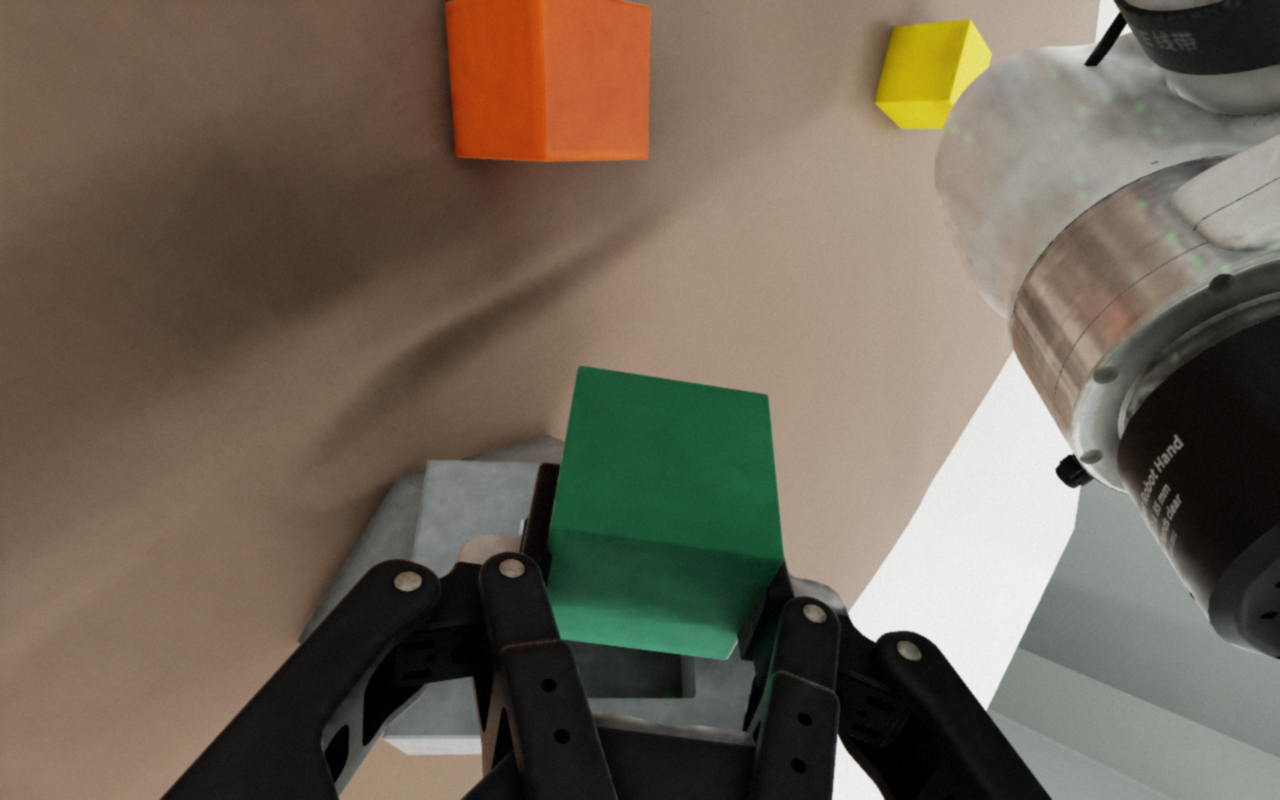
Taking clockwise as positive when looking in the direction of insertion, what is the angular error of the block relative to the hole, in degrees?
5°

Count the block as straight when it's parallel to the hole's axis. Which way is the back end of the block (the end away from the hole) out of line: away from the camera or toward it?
Away from the camera

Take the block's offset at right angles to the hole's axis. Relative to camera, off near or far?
Far

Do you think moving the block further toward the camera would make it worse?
No

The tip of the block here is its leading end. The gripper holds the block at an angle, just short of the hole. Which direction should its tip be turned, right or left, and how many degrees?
Right, 3 degrees

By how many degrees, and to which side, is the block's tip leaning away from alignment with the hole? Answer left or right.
3 degrees, left

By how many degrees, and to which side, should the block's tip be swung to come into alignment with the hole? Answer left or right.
3 degrees, right

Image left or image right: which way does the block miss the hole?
Image right

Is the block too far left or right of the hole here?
right

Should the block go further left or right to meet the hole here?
left
